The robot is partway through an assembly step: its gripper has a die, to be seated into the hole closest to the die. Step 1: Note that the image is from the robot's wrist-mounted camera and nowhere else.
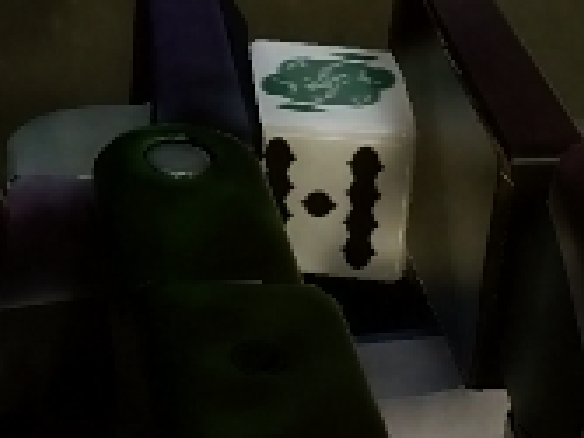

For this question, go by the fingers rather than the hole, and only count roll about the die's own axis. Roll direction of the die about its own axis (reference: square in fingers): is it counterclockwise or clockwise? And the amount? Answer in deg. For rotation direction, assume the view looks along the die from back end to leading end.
Clockwise, 11°
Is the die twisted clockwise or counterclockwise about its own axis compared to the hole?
Clockwise
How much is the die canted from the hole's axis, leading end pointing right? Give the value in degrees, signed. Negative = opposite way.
-1
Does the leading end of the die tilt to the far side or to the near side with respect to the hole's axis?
Far side
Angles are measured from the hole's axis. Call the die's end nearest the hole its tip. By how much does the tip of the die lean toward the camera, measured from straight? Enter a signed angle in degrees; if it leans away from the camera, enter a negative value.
-10°
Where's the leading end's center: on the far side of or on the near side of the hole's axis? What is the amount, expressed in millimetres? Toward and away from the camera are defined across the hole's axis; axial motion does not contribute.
Far side, 4.6 mm
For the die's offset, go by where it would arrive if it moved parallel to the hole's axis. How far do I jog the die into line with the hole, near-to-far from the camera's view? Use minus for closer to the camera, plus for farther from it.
-4.6 mm
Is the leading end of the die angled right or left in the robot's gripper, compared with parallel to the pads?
Right
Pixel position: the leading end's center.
(317, 231)
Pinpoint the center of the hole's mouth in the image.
(311, 295)
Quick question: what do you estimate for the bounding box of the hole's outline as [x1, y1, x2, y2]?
[191, 251, 439, 346]
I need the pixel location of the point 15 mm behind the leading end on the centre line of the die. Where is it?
(330, 91)
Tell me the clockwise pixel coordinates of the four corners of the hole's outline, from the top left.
(191, 266), (357, 251), (439, 327), (259, 346)
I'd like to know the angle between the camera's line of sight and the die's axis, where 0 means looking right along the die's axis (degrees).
57°
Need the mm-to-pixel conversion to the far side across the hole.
4.5
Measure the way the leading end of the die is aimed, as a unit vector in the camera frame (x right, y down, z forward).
[0.01, 0.89, 0.46]
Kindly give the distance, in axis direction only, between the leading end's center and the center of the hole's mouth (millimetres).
4.6 mm
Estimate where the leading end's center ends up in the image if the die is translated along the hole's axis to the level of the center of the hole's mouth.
(314, 275)
